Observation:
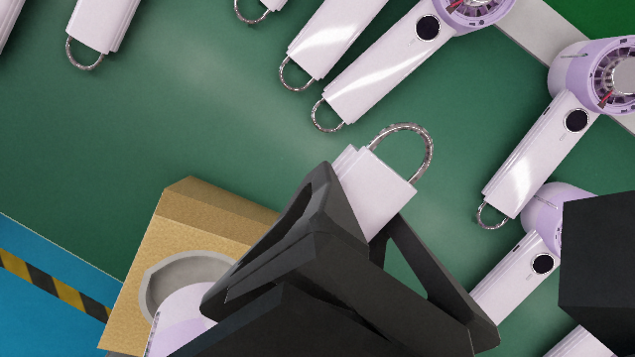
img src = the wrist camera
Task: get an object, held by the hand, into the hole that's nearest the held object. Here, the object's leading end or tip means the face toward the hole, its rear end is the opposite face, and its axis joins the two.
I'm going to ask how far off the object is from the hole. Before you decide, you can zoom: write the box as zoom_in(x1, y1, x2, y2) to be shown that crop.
zoom_in(60, 137, 280, 357)
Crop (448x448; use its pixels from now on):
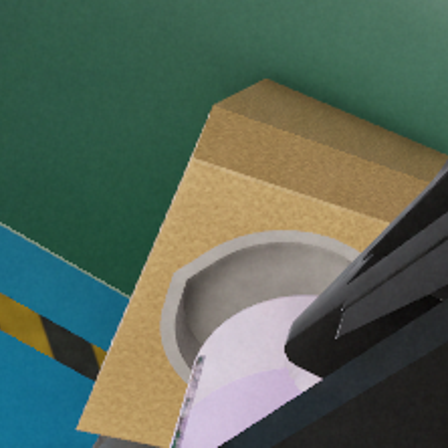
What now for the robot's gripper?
Shift the object 8 mm to the left and 10 mm further from the camera. Then slide it straight in.
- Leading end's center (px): [304, 377]
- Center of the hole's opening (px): [282, 327]
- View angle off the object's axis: 44 degrees
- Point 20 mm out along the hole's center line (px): [277, 368]
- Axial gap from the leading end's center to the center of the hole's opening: 35 mm
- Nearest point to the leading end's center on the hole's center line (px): [272, 403]
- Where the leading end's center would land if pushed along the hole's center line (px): [310, 303]
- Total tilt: 2 degrees
